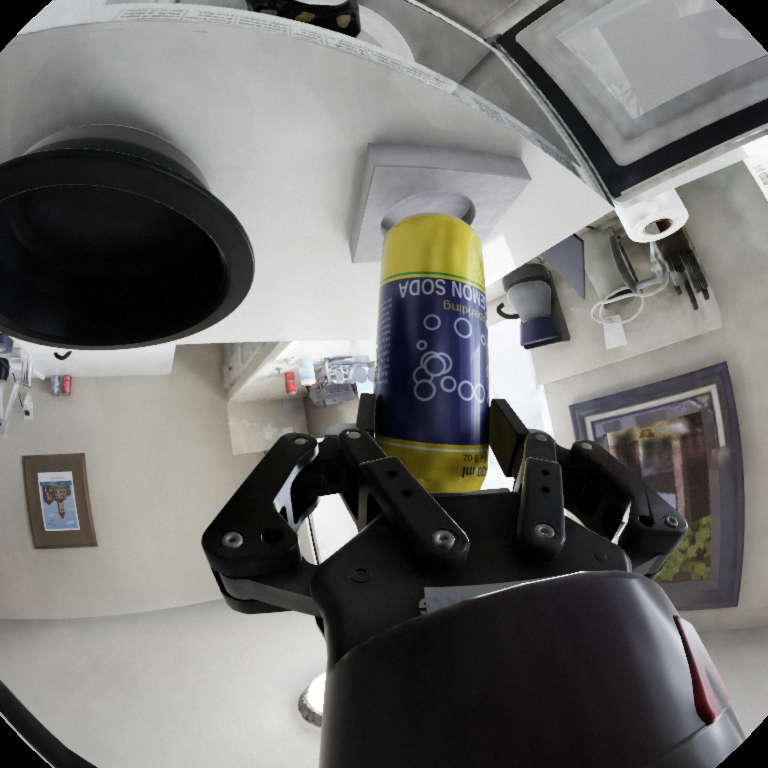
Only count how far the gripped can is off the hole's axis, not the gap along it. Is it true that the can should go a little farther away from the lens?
Yes

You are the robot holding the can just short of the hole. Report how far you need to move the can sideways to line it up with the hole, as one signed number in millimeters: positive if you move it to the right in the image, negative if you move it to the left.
+1.0 mm

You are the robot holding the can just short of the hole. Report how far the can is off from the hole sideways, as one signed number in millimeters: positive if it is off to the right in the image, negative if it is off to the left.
-1.0 mm

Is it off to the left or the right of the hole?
left

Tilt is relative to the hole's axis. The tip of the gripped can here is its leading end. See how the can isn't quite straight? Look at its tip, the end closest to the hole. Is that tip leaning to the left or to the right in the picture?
Right

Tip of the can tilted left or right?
Right

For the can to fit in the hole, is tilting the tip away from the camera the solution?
No
